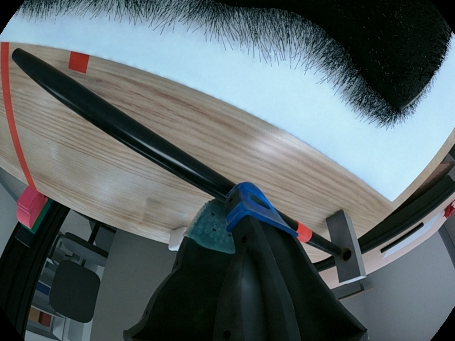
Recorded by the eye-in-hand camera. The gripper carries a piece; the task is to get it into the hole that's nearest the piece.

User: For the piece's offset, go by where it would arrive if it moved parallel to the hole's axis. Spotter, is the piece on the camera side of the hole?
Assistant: No
